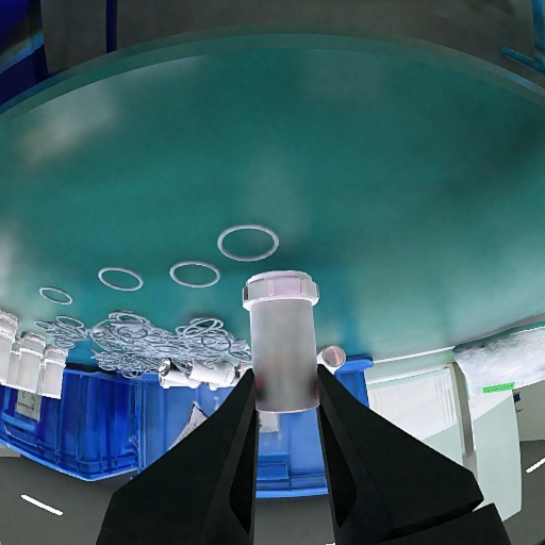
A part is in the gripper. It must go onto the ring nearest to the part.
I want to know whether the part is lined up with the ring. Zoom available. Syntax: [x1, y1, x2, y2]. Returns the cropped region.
[120, 160, 430, 470]
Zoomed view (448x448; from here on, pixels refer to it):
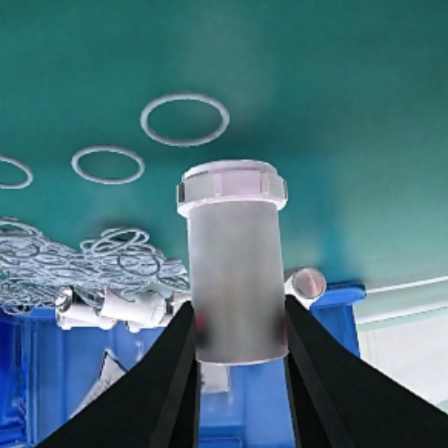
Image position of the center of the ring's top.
[184, 123]
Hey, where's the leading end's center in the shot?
[229, 174]
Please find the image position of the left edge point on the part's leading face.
[181, 176]
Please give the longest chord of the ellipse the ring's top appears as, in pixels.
89 px
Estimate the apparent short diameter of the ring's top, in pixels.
52 px
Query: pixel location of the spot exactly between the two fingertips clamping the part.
[239, 313]
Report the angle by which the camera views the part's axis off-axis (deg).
73.4°
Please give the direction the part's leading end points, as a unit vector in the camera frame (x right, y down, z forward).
[-0.06, -0.95, 0.31]
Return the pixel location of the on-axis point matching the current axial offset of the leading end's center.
[185, 157]
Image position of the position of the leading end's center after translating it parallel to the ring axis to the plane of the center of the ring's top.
[226, 142]
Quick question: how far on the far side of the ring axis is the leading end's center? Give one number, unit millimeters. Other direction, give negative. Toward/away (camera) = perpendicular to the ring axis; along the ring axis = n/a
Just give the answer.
+11
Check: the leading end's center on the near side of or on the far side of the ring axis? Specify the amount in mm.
Far side, 11 mm
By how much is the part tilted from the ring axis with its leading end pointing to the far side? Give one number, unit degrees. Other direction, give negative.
-10.9
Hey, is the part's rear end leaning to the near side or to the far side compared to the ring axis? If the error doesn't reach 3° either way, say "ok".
Far side
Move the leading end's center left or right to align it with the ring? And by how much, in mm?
Left, 11 mm
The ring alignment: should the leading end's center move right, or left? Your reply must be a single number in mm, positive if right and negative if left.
-11
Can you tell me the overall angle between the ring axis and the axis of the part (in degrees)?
10.9°
